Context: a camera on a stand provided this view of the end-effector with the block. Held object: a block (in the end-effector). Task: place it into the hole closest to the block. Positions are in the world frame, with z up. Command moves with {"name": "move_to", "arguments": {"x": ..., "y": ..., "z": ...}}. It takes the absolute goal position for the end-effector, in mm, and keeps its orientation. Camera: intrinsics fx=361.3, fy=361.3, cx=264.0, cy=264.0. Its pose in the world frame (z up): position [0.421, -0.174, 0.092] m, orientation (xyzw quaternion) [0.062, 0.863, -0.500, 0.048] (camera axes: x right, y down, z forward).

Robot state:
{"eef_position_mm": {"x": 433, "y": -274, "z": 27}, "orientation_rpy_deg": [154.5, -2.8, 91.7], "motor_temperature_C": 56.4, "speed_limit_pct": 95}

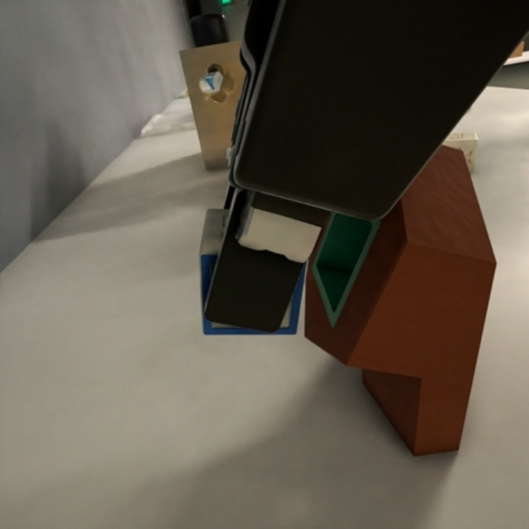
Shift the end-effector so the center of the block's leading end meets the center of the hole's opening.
{"name": "move_to", "arguments": {"x": 418, "y": -276, "z": 32}}
